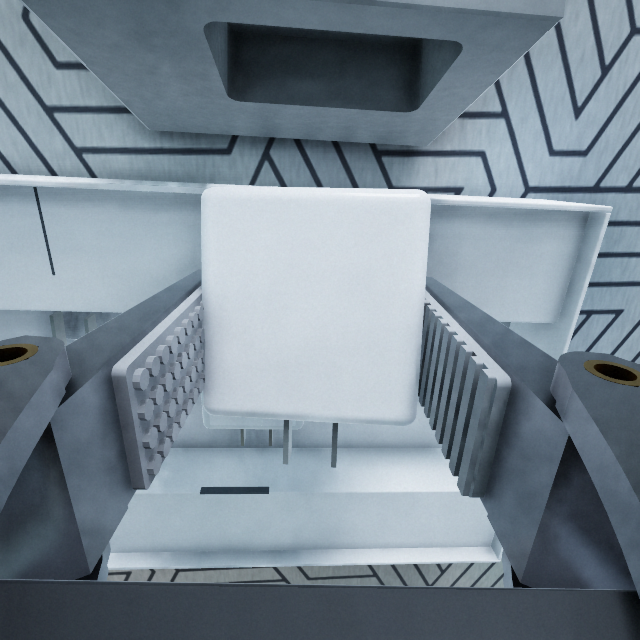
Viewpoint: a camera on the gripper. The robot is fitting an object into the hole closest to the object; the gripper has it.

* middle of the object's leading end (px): (318, 197)
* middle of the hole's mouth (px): (329, 76)
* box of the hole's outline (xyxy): [199, 19, 469, 113]
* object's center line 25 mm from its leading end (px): (315, 299)
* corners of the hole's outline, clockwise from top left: (199, 19), (469, 41), (415, 113), (229, 100)
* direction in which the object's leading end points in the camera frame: [0.03, -0.99, -0.13]
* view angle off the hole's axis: 64°
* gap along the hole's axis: 30.0 mm
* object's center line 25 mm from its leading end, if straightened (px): (315, 300)
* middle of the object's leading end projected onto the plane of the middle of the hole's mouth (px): (322, 65)
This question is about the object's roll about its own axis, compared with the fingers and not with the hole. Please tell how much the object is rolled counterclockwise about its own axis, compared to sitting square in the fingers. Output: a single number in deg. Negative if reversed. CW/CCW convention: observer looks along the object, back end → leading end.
5
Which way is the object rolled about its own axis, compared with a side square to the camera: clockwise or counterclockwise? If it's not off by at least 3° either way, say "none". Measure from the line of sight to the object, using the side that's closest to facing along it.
counterclockwise
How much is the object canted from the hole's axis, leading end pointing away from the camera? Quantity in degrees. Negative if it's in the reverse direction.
-1
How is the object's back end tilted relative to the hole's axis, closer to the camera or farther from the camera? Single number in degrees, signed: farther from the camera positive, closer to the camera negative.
1
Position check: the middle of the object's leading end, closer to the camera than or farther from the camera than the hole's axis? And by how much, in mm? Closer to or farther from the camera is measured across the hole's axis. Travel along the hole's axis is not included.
4.5 mm closer
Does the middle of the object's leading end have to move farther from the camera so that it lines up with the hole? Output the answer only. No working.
yes
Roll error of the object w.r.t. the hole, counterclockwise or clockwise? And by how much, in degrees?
8° counterclockwise
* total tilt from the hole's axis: 1°
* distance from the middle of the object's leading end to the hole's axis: 4.8 mm
